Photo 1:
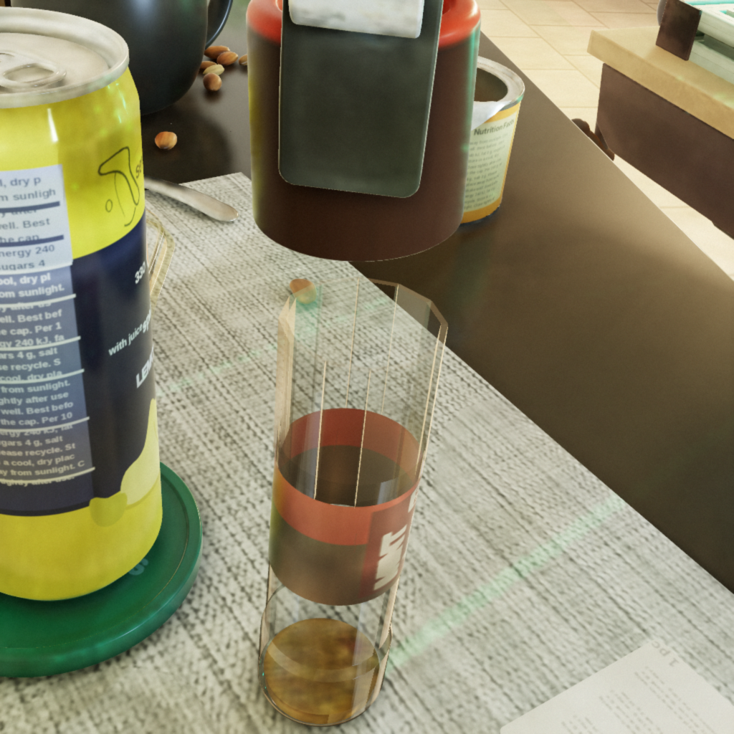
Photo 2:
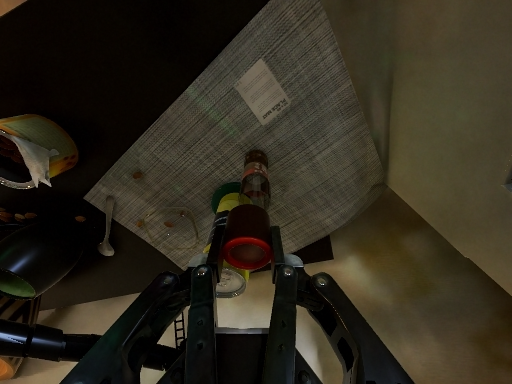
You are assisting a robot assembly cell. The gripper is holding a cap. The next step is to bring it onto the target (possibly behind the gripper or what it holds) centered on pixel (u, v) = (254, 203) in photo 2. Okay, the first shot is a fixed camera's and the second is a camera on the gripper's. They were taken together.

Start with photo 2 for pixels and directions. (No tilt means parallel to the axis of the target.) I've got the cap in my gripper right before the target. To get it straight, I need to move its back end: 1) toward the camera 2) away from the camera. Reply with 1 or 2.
1
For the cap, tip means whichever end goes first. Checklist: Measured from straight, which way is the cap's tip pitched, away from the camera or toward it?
The tip is pitched 4° toward the camera.
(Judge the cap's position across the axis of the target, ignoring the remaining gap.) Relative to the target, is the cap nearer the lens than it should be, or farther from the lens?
Farther
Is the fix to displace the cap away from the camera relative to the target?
No
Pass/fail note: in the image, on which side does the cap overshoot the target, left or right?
Left
